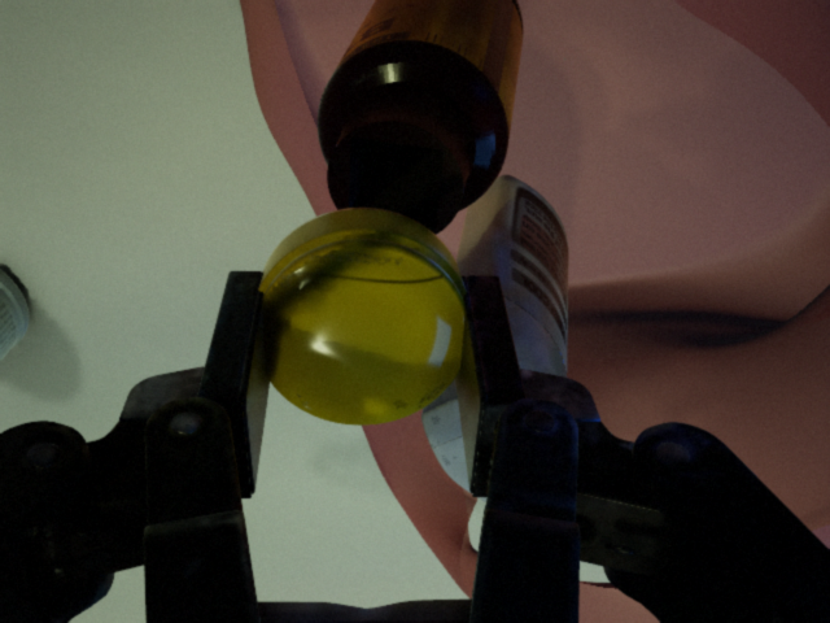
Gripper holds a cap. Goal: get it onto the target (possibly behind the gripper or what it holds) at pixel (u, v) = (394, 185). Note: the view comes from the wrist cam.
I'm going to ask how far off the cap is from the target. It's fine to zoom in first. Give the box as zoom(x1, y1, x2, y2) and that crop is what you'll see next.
zoom(130, 90, 500, 460)
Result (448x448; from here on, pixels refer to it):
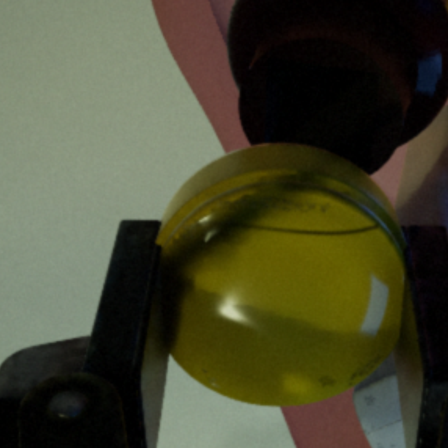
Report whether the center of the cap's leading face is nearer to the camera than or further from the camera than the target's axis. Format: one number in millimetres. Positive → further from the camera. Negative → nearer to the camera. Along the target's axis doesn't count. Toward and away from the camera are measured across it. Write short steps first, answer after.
Leading end at [280, 257], target at [320, 115]
Gap along the axis ≈ 39.9 mm
Pushed straight on, it lands at [321, 133]
Its miss has a component of 16.5 px further from the camera
Scale that way ≈ 4.53 px/mm
Offset = 16.5 / 4.53 = 3.6 mm
So: 3.6
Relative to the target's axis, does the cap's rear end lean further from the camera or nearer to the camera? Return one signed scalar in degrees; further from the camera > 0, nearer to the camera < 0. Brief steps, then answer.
Leading end at [280, 257]
10 mm back along its center line: [281, 289]
If it were straight, that would be at [267, 295]
The difference has a component of 8.9 px nearer to the camera
At about 4.95 px/mm, that's 8.9 / 4.95 = 1.8 mm
Its rear end leans asin(1.8 / 10) = 10° that way, so its leading end points further from the camera
So: -10
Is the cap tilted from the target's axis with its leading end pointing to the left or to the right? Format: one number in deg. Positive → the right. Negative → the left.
-10
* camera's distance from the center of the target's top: 20.0 cm
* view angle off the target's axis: 31 deg
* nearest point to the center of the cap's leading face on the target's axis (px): [278, 237]
